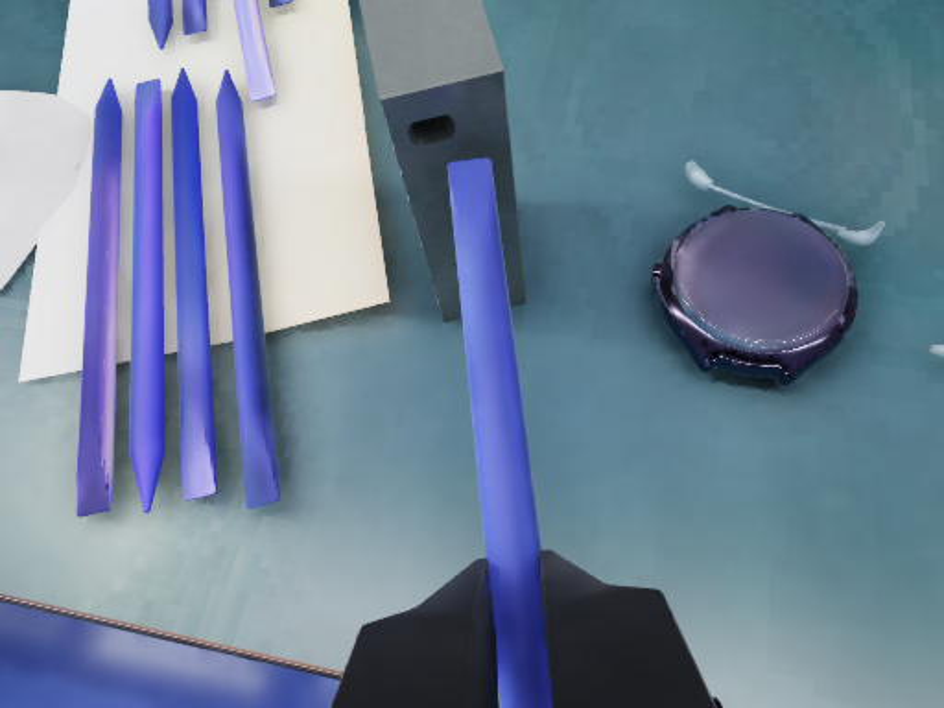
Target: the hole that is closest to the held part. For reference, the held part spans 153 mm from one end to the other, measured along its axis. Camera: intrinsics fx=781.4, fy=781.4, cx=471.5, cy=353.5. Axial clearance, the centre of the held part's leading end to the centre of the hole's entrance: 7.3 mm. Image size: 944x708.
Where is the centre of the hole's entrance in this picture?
(431, 130)

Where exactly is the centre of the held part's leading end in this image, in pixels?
(468, 161)

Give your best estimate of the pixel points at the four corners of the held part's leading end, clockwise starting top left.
(446, 161), (490, 156), (490, 160), (447, 165)

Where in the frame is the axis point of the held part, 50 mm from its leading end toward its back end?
(496, 403)

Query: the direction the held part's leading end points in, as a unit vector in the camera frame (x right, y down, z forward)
[-0.09, -0.89, 0.44]

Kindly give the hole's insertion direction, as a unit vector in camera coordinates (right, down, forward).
[-0.20, -0.85, 0.48]

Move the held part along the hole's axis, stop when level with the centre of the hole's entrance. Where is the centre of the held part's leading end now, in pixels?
(461, 133)

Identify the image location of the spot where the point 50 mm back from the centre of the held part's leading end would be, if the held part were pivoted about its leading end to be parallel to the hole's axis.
(531, 391)

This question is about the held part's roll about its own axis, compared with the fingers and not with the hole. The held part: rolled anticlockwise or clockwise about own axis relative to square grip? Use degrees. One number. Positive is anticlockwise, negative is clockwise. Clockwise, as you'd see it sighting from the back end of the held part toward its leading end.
-1

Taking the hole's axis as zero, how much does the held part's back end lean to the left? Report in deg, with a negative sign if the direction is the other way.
7

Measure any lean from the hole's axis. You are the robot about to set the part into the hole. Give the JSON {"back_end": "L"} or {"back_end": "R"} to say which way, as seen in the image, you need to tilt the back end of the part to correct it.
{"back_end": "R"}

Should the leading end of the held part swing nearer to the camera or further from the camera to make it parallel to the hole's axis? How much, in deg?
further, 2 degrees

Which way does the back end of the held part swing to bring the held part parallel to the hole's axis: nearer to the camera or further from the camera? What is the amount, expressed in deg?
nearer, 2 degrees

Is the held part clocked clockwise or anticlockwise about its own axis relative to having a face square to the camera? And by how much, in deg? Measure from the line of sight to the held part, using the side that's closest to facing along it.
anticlockwise, 1 degree

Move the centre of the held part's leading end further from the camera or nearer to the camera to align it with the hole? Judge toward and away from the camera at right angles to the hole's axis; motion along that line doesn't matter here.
nearer

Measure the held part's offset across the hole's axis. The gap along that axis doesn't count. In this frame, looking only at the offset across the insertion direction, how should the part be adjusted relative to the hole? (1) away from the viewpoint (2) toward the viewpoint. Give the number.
2
